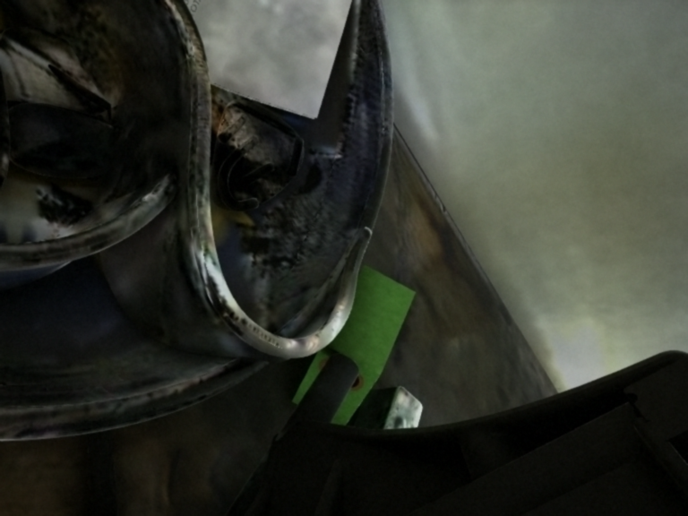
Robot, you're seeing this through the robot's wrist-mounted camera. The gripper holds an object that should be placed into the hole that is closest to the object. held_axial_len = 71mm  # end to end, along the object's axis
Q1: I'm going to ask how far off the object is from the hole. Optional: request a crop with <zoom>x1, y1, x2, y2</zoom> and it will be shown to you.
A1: <zoom>280, 320, 410, 450</zoom>
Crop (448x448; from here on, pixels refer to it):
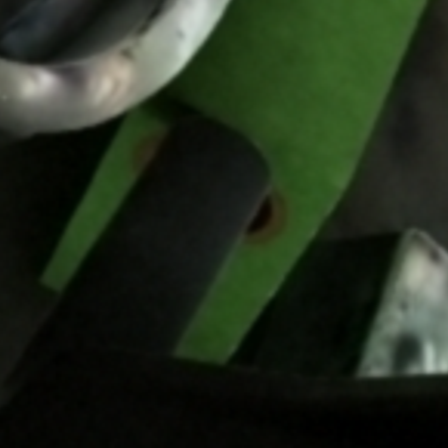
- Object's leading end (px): (227, 146)
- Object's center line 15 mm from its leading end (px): (156, 262)
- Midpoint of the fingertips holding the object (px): (74, 416)
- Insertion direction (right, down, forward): [0.36, -0.60, 0.72]
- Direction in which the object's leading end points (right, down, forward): [0.45, -0.61, 0.66]
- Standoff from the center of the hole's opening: 1 mm
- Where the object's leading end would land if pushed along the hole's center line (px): (232, 137)
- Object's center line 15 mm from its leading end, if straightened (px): (170, 262)
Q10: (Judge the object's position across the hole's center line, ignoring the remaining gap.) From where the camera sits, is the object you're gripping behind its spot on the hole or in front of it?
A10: In front
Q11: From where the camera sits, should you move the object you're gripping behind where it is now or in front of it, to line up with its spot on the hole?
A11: Behind
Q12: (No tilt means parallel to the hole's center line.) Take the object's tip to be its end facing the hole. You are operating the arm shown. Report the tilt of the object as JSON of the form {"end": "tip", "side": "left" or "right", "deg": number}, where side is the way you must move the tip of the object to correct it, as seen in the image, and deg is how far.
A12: {"end": "tip", "side": "left", "deg": 4}
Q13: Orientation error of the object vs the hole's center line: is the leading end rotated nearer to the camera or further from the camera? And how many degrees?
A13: 4 degrees nearer
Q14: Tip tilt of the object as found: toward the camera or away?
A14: As found, the tip is tilted 4° toward the camera.
